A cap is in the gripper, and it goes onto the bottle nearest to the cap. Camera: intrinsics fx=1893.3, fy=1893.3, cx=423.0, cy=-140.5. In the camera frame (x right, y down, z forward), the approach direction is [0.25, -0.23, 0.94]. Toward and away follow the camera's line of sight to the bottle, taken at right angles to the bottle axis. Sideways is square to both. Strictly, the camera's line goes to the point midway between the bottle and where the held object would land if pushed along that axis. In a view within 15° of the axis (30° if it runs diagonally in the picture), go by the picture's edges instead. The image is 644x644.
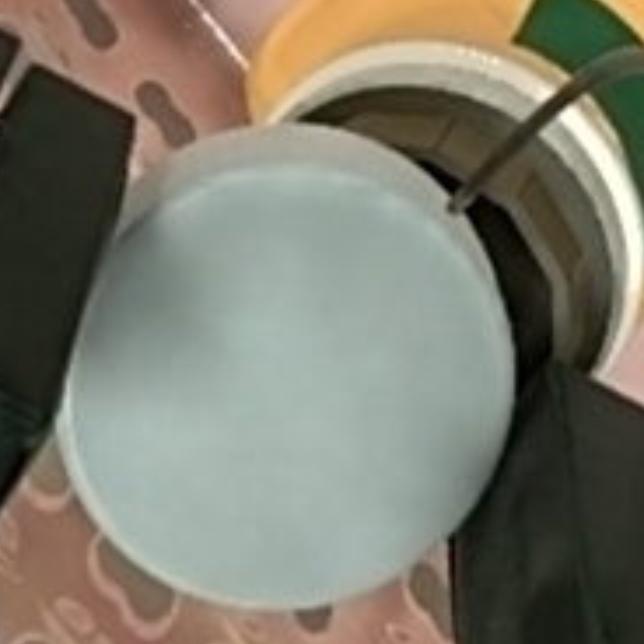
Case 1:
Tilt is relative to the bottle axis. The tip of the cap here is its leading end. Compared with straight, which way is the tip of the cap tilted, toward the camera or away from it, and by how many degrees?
Away from the camera, 18°
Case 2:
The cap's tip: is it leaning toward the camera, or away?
away
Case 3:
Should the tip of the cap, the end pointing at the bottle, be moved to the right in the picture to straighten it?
Yes
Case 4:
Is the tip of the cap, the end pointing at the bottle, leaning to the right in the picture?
No
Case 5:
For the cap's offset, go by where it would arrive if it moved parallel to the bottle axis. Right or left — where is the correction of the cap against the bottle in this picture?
Right
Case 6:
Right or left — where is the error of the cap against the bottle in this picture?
Left
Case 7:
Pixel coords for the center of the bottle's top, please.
(394, 311)
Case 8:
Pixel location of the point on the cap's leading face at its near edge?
(383, 145)
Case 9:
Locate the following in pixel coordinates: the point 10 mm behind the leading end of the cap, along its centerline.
(286, 381)
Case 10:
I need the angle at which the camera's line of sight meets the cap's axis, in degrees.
20
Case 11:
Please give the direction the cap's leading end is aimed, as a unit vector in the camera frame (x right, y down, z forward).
[-0.13, -0.09, 0.99]
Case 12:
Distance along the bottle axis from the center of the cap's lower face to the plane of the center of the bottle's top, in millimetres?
9.7 mm
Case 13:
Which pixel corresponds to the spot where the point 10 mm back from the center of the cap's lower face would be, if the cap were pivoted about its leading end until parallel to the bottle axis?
(241, 395)
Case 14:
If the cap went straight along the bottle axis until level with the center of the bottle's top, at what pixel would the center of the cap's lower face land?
(313, 291)
